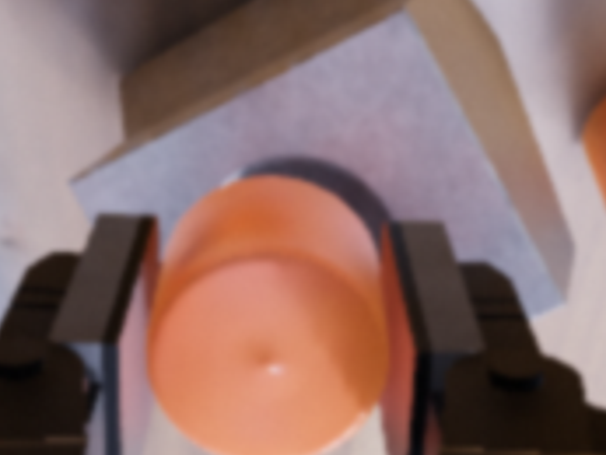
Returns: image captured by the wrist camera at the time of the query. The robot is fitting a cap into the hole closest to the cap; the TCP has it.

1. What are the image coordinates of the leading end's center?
(270, 280)
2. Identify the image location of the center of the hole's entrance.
(299, 255)
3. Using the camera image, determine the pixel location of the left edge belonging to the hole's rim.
(199, 246)
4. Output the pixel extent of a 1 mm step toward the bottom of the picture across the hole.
7.0
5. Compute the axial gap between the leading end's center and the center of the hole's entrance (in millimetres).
14.5 mm
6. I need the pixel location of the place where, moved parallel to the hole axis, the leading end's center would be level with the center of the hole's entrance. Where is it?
(299, 241)
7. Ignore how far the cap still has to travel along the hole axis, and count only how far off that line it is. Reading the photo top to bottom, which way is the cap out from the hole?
Toward the top
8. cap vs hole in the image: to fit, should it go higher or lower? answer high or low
low
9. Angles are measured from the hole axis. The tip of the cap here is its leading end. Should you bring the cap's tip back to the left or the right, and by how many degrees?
The right, 14.6°
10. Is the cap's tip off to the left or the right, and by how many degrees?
The left, 14.6°
